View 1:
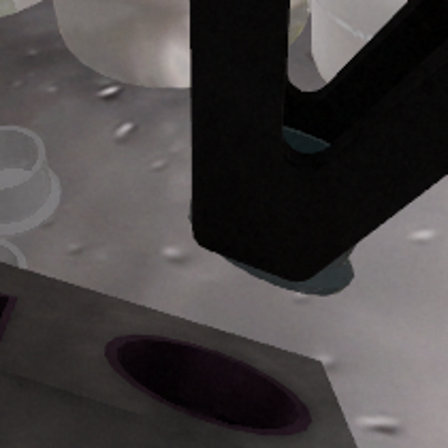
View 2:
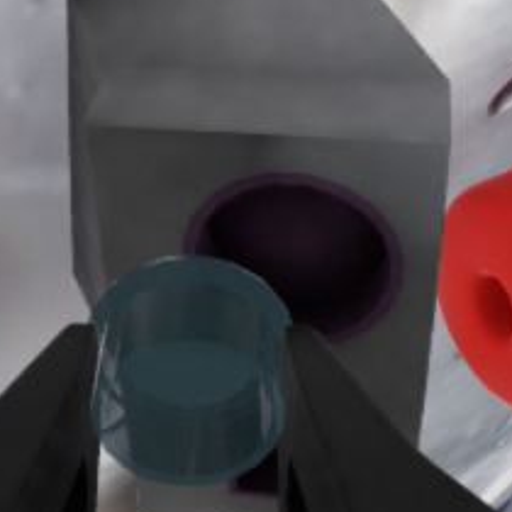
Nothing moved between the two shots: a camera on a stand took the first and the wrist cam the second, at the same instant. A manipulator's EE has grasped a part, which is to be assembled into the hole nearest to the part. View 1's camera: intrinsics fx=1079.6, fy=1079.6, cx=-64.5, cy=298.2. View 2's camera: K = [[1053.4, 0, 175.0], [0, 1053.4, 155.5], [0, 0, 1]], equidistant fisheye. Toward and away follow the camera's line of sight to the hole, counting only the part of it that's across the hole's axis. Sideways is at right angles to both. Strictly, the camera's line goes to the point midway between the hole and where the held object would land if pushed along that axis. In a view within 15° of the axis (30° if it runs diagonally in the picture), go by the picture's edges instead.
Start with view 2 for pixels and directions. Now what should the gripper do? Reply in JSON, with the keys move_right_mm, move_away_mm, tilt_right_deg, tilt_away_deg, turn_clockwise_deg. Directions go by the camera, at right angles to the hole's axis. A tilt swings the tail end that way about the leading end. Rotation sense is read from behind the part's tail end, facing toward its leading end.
{"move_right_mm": 9.3, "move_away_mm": 0.6, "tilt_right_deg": -9, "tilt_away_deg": 9, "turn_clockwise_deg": 0}
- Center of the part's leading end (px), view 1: (266,245)
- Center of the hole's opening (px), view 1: (206,381)
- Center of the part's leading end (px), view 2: (190,340)
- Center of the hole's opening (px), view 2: (291,265)
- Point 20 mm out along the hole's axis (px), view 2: (268,381)
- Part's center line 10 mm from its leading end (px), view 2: (188,398)
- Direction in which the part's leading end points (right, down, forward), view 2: [0.03, -0.45, 0.89]
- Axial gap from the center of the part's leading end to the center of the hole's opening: 17.3 mm
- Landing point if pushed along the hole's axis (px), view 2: (218,244)
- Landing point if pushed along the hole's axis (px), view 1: (221,363)
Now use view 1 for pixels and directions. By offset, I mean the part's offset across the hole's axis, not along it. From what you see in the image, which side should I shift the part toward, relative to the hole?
The left
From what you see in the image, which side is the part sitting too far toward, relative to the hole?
The right
